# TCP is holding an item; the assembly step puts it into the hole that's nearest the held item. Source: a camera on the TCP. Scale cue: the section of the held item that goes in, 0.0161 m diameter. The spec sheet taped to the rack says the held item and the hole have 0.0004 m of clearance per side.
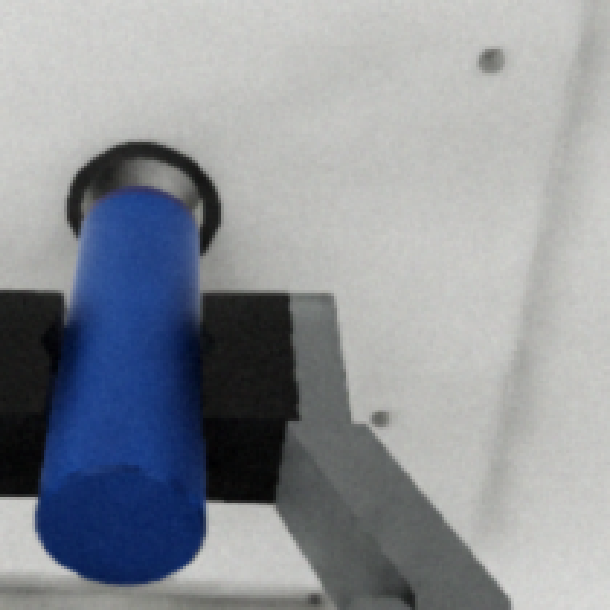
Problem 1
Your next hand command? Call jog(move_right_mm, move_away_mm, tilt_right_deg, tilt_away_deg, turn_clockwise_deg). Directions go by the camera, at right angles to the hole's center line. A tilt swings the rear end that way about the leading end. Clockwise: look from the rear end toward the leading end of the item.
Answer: jog(0.0, 0.1, -1, 0, 0)

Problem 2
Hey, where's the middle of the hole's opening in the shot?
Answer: (142, 211)

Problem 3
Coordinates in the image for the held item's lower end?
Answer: (140, 234)

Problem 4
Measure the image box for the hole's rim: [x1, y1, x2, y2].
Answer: [82, 158, 203, 261]

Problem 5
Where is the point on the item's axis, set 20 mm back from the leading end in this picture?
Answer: (133, 328)

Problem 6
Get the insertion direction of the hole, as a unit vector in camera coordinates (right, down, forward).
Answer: [0.07, -0.47, 0.88]

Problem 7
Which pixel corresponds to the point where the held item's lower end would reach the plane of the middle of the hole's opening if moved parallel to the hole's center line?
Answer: (142, 210)

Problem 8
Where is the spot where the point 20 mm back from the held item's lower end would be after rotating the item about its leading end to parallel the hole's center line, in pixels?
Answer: (129, 327)
